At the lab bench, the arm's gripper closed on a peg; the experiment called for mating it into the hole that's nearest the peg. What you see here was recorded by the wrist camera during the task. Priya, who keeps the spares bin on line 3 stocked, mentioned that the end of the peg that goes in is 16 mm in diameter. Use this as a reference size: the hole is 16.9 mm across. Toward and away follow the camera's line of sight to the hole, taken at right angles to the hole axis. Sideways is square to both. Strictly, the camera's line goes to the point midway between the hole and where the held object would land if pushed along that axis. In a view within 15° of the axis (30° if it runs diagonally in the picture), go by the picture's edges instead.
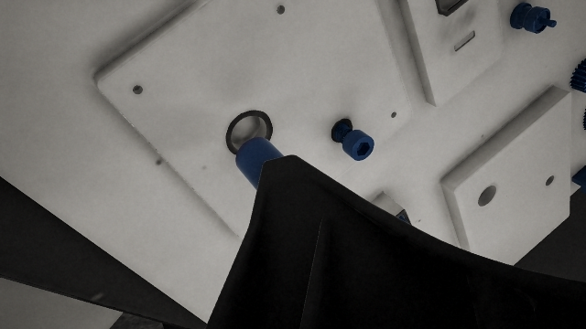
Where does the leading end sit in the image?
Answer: [253, 154]
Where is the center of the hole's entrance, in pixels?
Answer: [249, 134]
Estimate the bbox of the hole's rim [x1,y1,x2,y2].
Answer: [231, 115, 267, 152]
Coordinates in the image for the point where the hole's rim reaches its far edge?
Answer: [260, 146]
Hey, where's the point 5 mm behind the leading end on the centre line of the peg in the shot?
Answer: [259, 161]
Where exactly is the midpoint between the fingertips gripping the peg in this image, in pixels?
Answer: [290, 172]
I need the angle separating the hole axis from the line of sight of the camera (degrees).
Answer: 35°
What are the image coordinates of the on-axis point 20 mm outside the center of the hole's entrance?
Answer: [269, 155]
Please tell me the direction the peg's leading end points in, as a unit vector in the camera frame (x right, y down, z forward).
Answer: [-0.52, -0.50, 0.69]
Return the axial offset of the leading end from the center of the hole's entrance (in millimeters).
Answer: 19.9 mm
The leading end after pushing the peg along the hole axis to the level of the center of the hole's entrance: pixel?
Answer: [234, 133]
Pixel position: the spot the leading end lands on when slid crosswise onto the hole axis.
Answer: [269, 155]
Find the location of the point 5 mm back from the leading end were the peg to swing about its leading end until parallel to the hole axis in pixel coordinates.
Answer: [259, 160]
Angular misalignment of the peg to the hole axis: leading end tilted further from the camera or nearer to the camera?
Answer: Nearer
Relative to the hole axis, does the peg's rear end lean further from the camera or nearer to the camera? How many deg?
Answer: Further, 4°
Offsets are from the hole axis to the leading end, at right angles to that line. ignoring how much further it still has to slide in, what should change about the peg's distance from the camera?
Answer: make it farther
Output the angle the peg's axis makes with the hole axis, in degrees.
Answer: 4°
